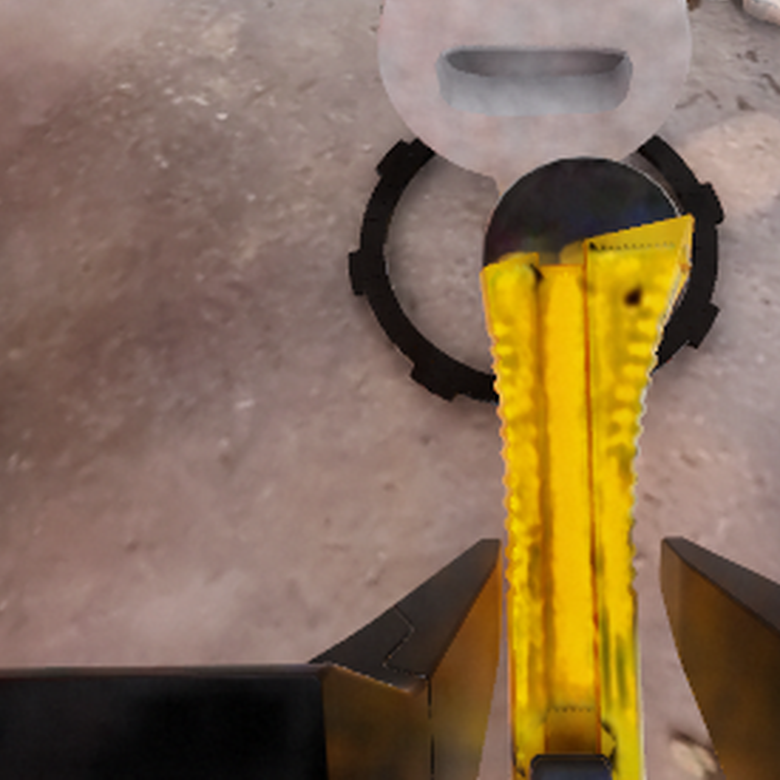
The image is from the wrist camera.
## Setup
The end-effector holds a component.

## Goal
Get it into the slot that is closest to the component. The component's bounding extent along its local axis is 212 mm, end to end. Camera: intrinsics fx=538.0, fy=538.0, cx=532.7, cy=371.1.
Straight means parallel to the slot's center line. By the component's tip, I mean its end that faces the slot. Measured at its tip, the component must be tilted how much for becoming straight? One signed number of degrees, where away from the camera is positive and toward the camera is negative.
+10.4°
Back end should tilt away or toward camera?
toward
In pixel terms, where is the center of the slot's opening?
(534, 83)
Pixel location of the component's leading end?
(580, 163)
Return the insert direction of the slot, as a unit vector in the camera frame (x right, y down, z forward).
[0.00, -0.94, 0.33]
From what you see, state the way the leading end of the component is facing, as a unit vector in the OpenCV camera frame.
[-0.01, -0.99, 0.16]
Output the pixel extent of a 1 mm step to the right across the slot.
4.4
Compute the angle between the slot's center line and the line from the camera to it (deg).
42.4
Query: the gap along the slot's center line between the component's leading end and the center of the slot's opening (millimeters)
21
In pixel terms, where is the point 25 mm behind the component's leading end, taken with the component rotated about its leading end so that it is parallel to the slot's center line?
(584, 265)
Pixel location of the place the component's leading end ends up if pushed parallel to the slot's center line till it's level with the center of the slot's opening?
(578, 89)
